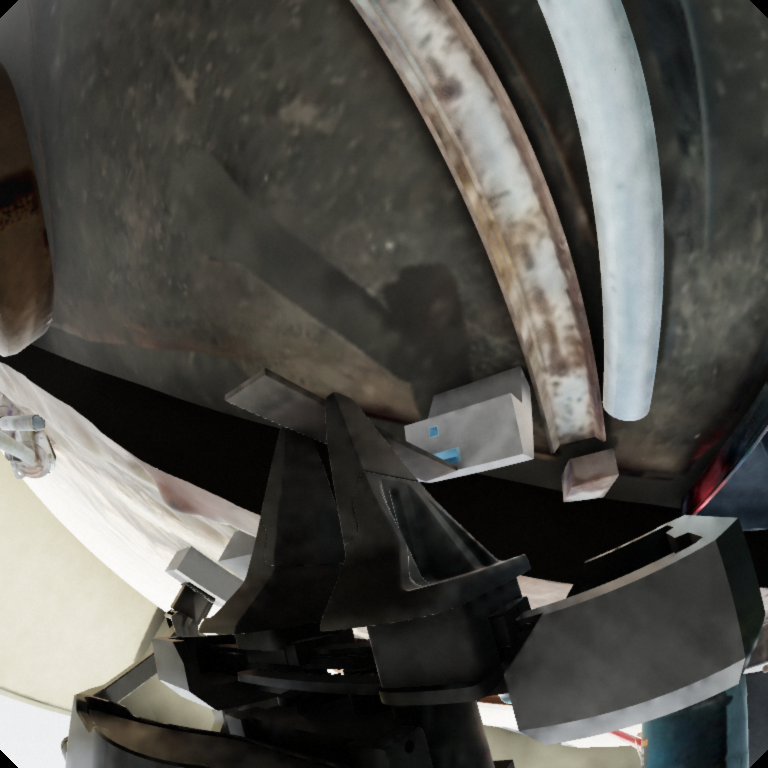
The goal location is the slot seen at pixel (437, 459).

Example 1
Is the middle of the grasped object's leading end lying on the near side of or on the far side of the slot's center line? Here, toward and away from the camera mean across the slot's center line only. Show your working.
Leading end at (441, 474), slot at (437, 459)
Gap along the axis ≈ 2.8 mm
Pushed straight in, it lands at (444, 475)
Its miss has a component of 9.9 px to the near side
Scale that way ≈ 1.66 px/mm
Offset = 9.9 / 1.66 = 6.0 mm
Answer: Near side
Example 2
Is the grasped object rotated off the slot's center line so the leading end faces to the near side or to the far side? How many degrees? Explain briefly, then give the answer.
Leading end at (441, 474)
50 mm back along its center line: (383, 448)
If it were straight, that would be at (385, 465)
The difference has a component of 6.2 px to the far side
At about 1.95 px/mm, that's 6.2 / 1.95 = 3.2 mm
Its tail end leans asin(3.2 / 50) = 4° that way, so its leading end points to the near side
Answer: 4 degrees to the near side
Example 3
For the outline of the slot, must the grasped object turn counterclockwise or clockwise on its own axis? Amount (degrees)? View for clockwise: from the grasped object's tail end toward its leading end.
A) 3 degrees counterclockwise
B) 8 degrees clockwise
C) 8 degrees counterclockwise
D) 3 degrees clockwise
B
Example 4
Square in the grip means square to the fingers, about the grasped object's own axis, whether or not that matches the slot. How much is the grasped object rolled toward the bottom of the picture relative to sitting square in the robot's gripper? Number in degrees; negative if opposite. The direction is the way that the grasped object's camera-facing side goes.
3
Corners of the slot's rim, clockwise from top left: (418, 458), (456, 448), (458, 461), (419, 470)
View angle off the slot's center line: 29 degrees
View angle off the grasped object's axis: 32 degrees
